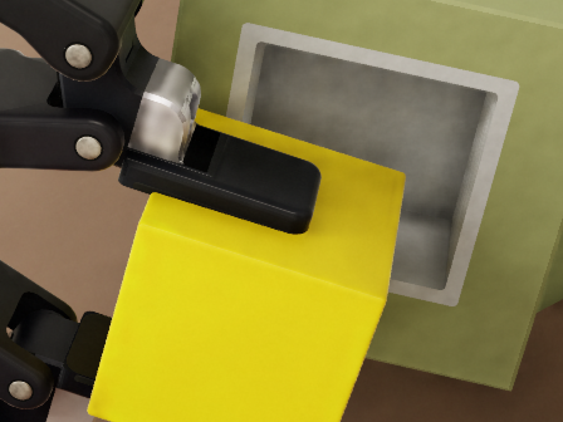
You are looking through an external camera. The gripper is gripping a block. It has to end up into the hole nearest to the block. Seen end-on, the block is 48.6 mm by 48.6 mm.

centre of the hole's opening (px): (353, 170)
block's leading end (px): (267, 229)
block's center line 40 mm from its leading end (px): (237, 334)
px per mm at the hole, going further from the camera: 4.0
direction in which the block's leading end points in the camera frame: [0.16, -0.50, 0.85]
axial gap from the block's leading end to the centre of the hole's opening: 1.8 mm
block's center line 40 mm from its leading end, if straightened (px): (237, 337)
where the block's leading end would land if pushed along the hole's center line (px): (268, 225)

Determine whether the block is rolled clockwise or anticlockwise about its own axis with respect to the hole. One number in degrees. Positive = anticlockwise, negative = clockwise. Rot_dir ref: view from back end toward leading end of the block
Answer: -6

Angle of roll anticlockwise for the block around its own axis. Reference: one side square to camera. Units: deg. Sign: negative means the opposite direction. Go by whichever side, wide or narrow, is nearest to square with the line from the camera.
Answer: -2

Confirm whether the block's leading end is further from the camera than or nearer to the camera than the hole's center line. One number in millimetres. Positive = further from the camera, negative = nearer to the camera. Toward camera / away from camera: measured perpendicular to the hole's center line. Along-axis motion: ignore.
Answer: 18.7

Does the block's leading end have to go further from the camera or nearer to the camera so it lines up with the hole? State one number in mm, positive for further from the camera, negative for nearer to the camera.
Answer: -18.7

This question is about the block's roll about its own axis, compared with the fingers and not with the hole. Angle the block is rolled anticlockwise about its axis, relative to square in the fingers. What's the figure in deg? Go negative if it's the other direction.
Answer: 1

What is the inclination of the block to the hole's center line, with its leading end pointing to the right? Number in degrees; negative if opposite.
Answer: 0
